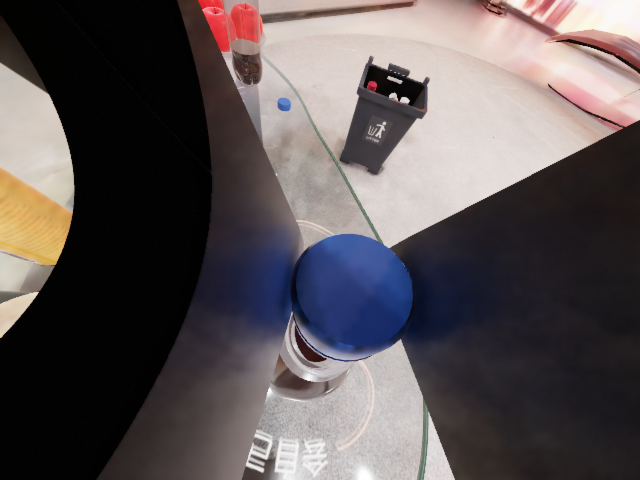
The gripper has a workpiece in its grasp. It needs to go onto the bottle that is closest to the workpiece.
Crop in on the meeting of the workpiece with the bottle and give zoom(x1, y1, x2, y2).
zoom(220, 210, 450, 440)
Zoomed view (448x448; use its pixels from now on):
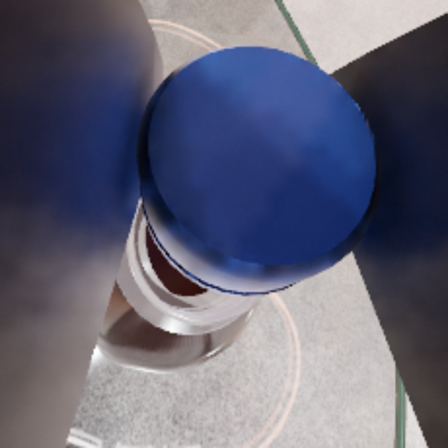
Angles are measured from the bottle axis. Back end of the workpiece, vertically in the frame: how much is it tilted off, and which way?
6°, up
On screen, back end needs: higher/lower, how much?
Lower, 6°
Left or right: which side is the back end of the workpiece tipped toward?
Left
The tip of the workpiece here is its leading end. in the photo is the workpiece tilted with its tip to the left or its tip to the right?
right
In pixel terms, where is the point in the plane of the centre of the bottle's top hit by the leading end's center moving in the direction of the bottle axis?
[228, 190]
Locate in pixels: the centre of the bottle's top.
[210, 231]
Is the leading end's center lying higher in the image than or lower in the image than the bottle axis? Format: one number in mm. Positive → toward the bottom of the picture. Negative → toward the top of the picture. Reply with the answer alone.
-7
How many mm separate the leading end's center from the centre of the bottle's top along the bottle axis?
Unclear when looking along the axis: roughly 0 to 10 mm. A side view would settle it.
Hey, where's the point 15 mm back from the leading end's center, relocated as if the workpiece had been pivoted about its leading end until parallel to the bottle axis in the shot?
[270, 164]
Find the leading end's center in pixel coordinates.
[238, 184]
